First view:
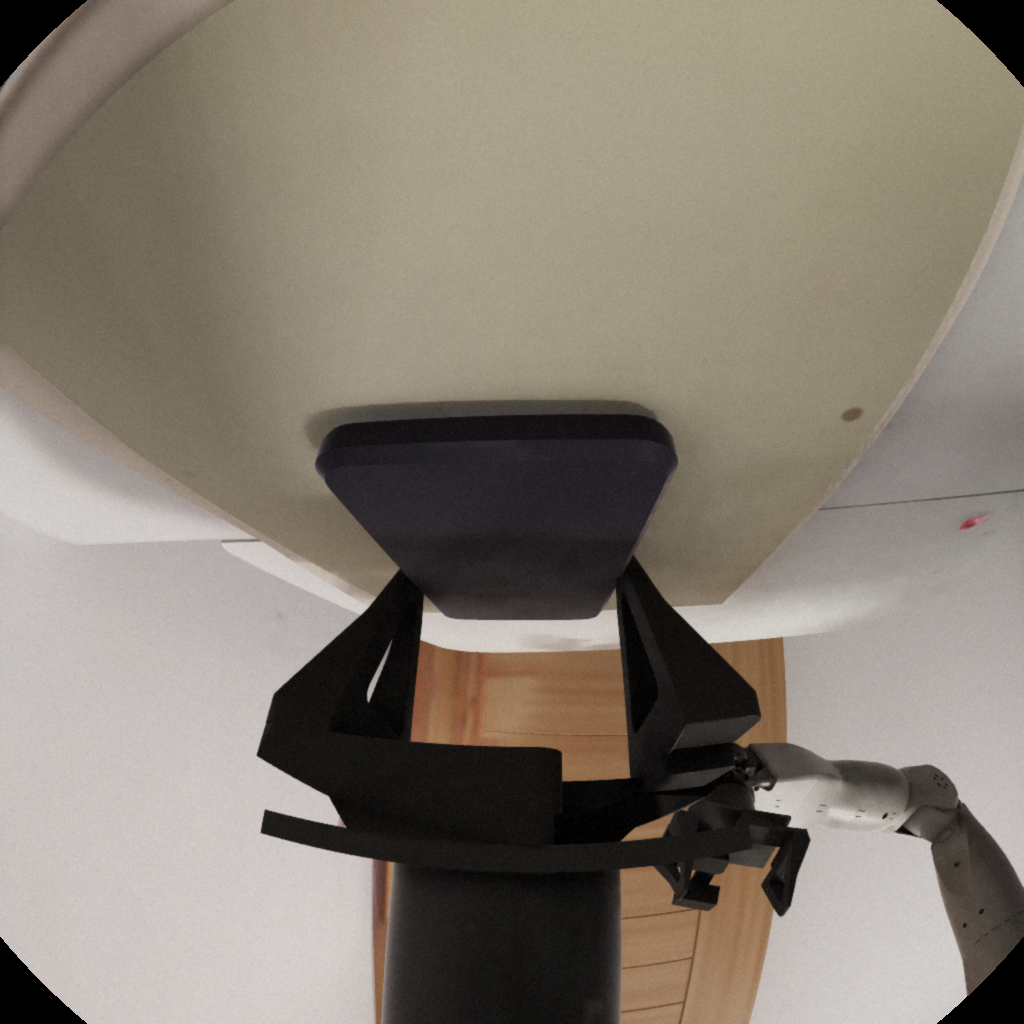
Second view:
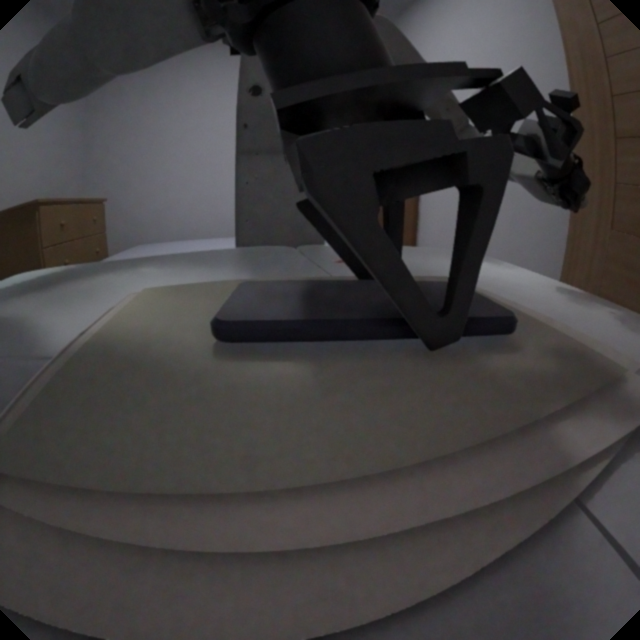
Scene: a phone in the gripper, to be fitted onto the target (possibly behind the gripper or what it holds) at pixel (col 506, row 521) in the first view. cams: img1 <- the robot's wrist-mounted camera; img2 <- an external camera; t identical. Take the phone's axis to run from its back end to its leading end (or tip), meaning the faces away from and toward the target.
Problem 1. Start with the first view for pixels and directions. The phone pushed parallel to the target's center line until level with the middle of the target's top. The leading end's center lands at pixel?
(512, 537)
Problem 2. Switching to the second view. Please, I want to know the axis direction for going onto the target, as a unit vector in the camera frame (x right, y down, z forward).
[-0.03, 0.93, 0.36]
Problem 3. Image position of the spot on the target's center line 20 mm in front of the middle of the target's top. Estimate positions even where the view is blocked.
(344, 279)
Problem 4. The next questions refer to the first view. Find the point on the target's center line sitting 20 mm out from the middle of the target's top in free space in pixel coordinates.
(503, 589)
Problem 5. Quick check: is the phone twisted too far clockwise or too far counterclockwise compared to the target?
clockwise
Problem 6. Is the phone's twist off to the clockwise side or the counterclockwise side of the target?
clockwise
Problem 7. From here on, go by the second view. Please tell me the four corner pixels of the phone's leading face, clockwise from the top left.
(239, 295), (455, 294), (521, 336), (207, 345)
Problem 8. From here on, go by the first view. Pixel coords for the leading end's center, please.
(511, 547)
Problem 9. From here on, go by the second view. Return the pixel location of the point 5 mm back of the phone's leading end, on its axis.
(368, 303)
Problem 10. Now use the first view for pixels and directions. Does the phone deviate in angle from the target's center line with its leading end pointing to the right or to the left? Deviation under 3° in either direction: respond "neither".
neither
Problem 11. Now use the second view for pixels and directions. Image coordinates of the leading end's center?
(367, 313)
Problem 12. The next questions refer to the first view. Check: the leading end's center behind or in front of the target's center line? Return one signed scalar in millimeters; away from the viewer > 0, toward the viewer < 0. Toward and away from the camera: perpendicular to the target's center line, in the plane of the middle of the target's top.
12.7
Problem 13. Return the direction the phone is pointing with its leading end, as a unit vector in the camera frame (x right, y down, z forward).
[0.02, -0.91, 0.42]
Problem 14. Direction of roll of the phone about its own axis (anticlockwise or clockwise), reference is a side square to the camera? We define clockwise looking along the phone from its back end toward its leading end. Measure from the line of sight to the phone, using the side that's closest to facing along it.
anticlockwise
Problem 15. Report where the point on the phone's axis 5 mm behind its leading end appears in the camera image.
(511, 563)
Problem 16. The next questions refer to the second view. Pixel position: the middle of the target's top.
(342, 320)
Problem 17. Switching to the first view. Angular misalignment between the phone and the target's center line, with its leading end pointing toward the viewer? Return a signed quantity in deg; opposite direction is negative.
-1
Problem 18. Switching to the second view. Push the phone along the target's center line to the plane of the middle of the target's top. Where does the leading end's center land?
(367, 319)
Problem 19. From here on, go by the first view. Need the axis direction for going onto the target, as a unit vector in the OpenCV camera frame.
[0.03, -0.91, 0.41]
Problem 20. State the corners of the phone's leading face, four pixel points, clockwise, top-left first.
(310, 421), (680, 410), (598, 599), (446, 600)
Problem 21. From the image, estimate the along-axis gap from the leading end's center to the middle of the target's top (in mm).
3.3
